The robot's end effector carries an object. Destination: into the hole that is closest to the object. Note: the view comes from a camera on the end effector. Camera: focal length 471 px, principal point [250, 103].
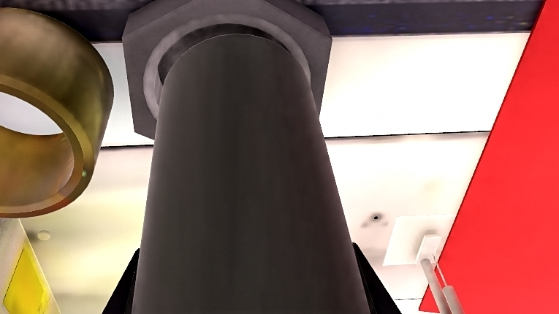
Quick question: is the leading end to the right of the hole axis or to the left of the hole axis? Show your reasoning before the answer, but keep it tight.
Leading end at [236, 100], hole at [228, 89]
Gap along the axis ≈ 7.2 mm
Pushed straight in, it lands at [236, 90]
Its miss has a component of 7.9 px to the right
Scale that way ≈ 2.34 px/mm
Offset = 7.9 / 2.34 = 3.4 mm
So: right

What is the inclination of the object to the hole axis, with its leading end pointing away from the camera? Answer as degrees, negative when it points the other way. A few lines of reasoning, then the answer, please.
If it were straight, the object would be seen about 36° from end-on
It's seen about 32° from end-on
Its rear end leans 36 - 32 = 4° nearer to the camera, so its leading end points further from the camera
So: +4

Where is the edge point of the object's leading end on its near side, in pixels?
[233, 32]

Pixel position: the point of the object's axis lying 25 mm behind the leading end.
[238, 135]

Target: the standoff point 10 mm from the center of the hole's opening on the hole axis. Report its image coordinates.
[228, 103]

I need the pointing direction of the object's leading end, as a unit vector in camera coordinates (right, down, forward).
[-0.06, -0.53, 0.85]

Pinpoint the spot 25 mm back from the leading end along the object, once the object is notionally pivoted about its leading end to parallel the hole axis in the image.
[239, 140]
